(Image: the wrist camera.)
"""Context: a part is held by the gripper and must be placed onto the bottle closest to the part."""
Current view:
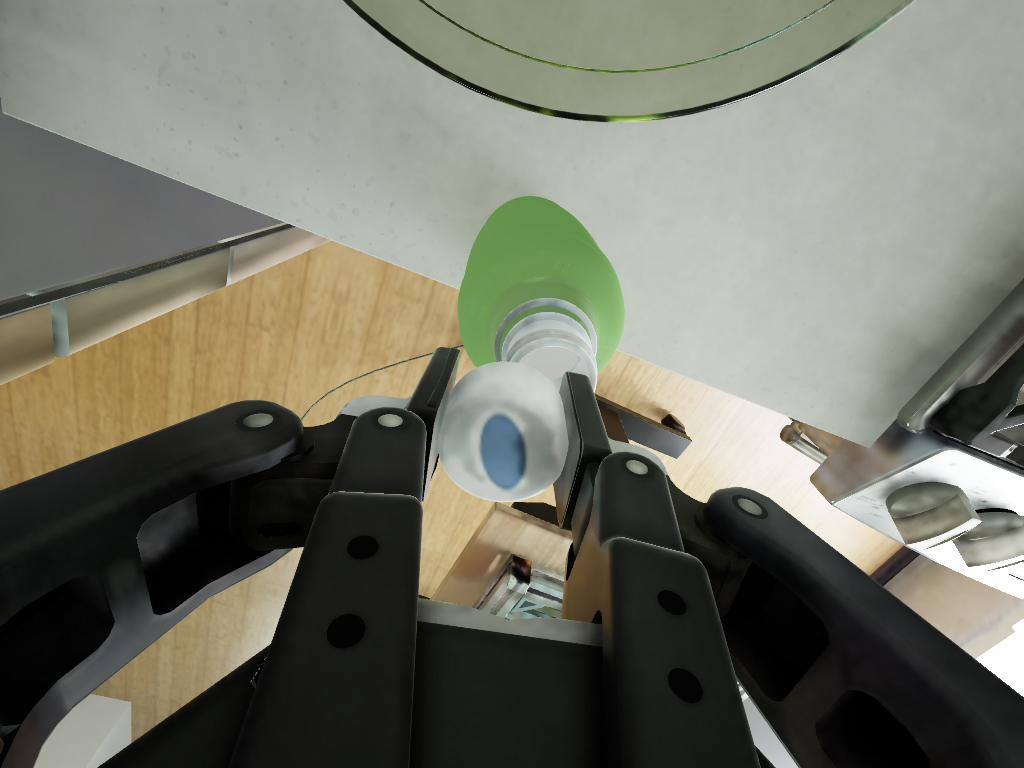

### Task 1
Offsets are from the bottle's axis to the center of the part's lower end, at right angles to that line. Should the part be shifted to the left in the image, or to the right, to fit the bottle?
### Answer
It should be shifted to the right.

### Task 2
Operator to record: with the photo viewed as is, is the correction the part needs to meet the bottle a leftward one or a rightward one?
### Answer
Rightward

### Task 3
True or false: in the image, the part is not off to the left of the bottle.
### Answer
False

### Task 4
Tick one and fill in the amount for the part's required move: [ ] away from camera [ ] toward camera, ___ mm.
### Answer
Toward camera, 1.7 mm

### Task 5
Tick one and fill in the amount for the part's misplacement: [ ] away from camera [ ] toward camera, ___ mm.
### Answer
Away from camera, 1.7 mm
